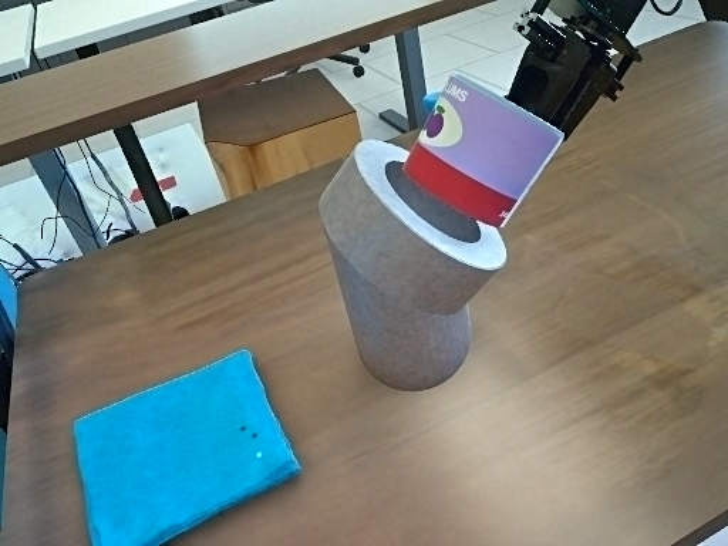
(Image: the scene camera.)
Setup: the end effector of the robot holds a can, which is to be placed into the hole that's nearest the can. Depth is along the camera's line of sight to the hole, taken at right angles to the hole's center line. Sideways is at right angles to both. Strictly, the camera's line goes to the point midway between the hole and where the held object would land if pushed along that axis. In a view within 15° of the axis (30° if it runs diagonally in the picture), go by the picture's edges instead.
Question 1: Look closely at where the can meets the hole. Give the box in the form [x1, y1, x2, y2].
[300, 40, 560, 300]
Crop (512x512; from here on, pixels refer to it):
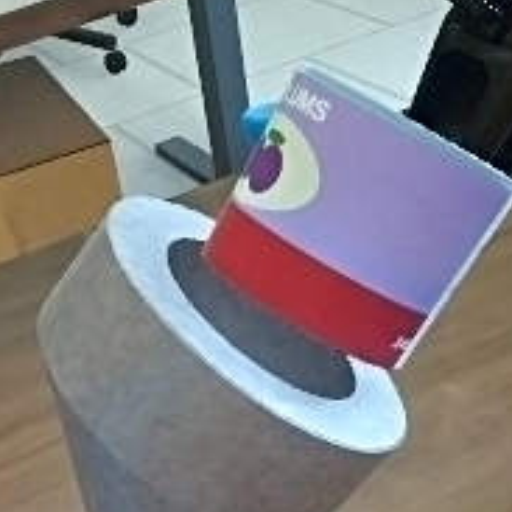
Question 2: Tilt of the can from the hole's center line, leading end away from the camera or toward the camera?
Toward
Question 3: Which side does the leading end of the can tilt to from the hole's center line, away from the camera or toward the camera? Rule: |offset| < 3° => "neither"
Toward
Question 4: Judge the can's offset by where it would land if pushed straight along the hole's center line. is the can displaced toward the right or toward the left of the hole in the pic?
toward the right
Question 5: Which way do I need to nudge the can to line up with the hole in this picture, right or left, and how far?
Left, 6.6 mm
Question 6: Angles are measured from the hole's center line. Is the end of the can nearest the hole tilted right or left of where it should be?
right
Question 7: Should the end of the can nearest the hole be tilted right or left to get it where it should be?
left
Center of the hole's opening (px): [263, 316]
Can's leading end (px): [300, 309]
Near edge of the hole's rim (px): [235, 348]
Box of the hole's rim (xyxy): [167, 238, 356, 399]
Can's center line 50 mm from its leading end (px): [398, 145]
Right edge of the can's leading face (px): [400, 368]
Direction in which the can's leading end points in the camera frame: [-0.47, 0.82, 0.32]
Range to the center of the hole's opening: 34.0 cm
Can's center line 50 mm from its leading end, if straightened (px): [422, 164]
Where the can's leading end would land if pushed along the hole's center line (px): [281, 331]
